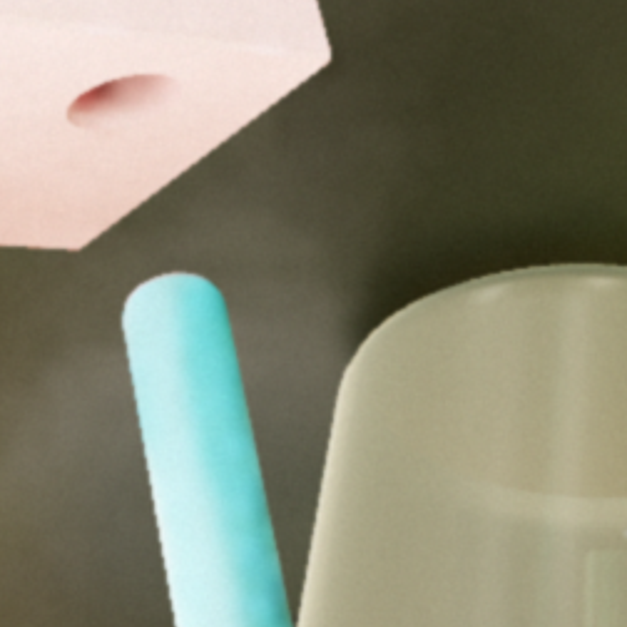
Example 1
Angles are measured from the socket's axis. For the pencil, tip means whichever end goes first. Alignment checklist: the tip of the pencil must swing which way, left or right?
left
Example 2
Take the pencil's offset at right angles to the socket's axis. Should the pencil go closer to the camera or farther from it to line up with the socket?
Farther
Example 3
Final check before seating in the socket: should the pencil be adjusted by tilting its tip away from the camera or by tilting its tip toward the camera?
It should be adjusted by tilting its tip 24° toward the camera.
